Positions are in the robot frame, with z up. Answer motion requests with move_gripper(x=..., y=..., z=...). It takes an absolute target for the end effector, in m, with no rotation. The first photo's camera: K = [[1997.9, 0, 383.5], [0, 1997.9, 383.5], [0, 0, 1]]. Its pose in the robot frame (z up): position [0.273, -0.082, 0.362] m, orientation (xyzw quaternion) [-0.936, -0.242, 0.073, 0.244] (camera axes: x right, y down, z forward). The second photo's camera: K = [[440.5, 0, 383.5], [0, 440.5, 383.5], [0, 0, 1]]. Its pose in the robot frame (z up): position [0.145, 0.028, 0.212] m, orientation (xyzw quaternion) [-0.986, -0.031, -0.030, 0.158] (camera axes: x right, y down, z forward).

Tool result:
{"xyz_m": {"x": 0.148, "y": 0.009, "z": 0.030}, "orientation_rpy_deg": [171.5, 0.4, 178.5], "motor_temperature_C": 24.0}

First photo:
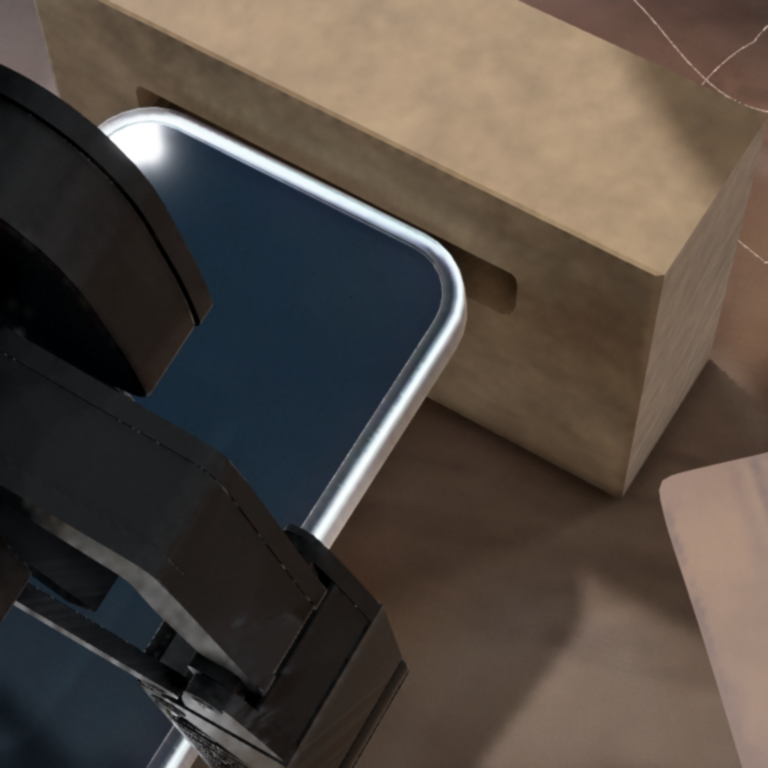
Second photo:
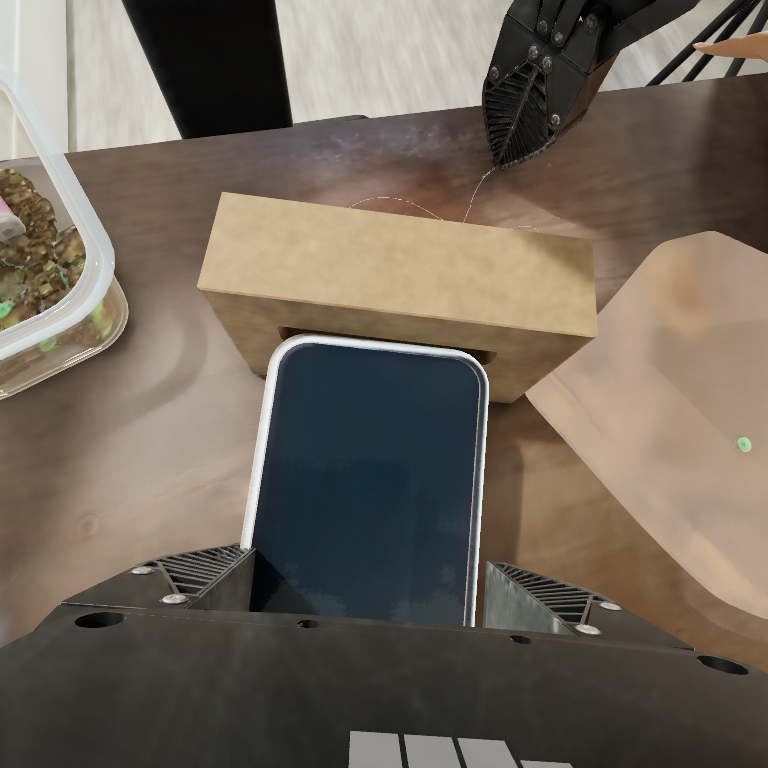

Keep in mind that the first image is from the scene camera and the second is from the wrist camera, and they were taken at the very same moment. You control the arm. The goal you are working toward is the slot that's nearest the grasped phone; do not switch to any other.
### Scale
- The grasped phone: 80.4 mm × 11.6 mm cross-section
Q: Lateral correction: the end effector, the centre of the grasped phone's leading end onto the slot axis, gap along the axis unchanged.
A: move_gripper(x=0.150, y=0.009, z=0.024)

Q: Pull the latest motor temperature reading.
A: 24.0 C

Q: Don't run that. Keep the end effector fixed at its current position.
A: move_gripper(x=0.148, y=0.009, z=0.030)
